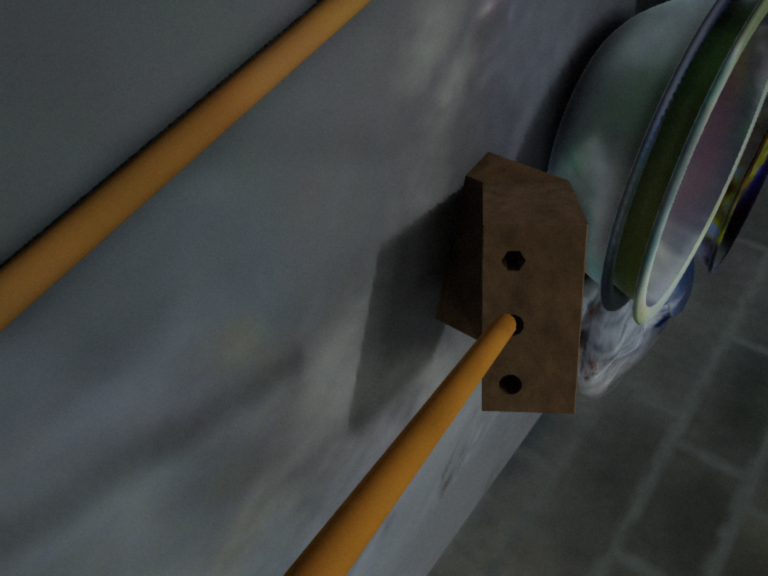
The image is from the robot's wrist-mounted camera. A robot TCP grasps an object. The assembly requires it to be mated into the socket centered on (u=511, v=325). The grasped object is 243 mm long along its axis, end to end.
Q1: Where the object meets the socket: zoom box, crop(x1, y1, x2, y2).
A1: crop(390, 200, 600, 410)
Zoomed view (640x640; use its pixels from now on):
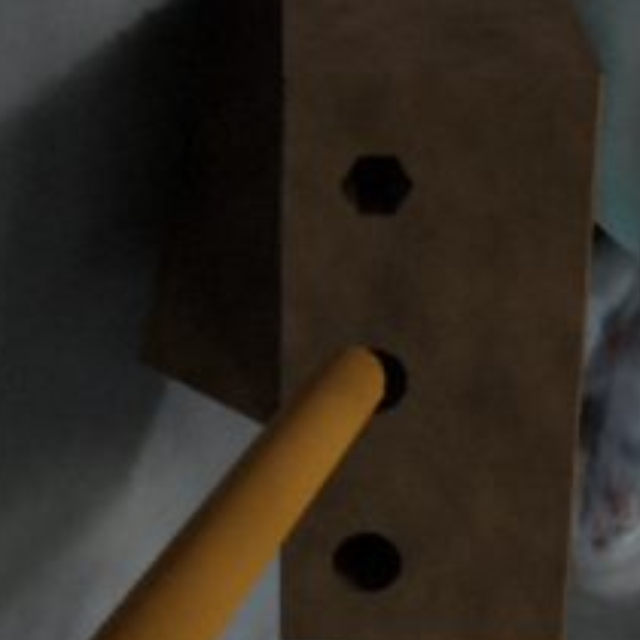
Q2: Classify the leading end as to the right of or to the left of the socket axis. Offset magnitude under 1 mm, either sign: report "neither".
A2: Left
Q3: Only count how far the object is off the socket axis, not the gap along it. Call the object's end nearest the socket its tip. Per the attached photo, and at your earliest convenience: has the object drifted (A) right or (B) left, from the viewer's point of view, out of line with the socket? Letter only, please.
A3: B
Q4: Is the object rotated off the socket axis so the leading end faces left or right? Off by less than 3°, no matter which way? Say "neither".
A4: Right
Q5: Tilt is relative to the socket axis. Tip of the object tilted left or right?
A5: Right
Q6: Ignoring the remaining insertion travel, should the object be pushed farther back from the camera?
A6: Yes.
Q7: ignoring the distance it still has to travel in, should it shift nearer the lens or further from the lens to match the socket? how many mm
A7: further from the lens, 19 mm
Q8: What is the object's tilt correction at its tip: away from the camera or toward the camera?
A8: The tip needs 6° toward the camera.
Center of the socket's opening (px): x=371, y=381
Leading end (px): x=355, y=373
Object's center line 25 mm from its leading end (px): x=272, y=482
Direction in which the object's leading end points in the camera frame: [0.42, -0.31, 0.85]
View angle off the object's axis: 26°
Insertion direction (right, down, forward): [0.13, -0.40, 0.91]
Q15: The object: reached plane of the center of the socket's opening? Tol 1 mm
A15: No
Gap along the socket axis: 35 mm
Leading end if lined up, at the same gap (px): x=386, y=550
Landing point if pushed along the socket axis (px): x=344, y=225
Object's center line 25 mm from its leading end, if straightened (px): x=365, y=511
